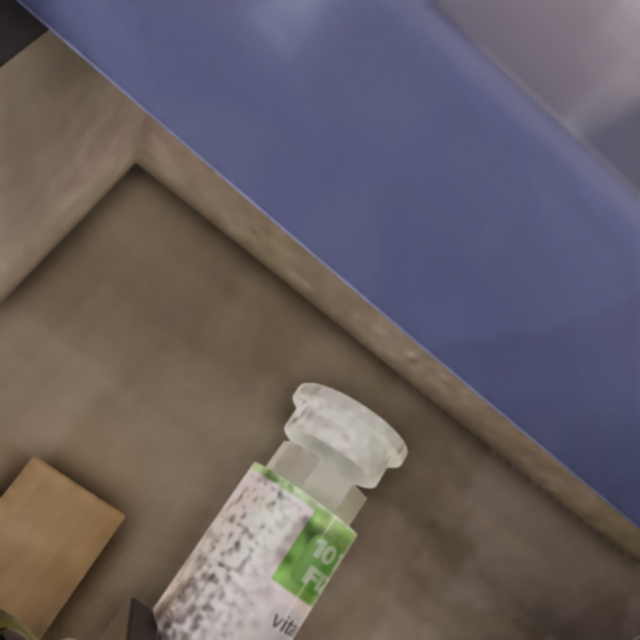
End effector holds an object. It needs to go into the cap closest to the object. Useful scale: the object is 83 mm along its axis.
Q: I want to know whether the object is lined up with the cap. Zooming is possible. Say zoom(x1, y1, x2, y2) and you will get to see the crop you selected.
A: zoom(140, 310, 470, 640)
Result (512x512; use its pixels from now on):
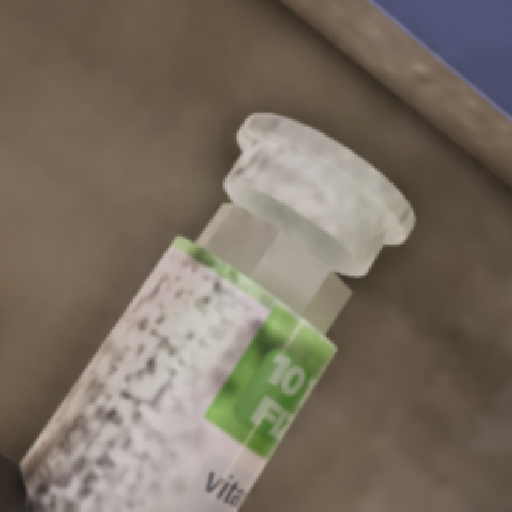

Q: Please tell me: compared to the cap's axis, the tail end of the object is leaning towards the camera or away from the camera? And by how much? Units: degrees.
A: Away, 4°

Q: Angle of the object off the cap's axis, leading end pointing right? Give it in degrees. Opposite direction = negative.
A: +2

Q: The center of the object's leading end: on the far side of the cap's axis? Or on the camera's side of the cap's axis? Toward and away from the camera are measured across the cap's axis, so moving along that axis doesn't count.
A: Camera's side

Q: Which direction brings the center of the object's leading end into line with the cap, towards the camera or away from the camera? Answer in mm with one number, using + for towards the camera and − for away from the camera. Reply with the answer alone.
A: -16

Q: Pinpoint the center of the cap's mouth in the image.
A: (293, 229)

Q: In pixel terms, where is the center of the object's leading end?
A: (286, 246)

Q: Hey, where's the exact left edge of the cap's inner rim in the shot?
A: (225, 185)

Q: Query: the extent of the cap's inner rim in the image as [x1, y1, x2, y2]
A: [226, 182, 361, 274]

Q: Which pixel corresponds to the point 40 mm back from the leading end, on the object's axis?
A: (127, 483)

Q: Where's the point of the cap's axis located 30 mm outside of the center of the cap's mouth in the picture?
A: (193, 387)

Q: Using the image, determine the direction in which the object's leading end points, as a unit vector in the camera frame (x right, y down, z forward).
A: [0.56, -0.77, 0.29]

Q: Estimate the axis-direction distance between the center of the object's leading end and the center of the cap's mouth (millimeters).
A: 6 mm

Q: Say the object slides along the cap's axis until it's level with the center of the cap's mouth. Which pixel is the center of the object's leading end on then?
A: (307, 212)

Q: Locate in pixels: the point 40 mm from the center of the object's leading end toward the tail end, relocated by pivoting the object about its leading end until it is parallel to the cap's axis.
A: (133, 490)
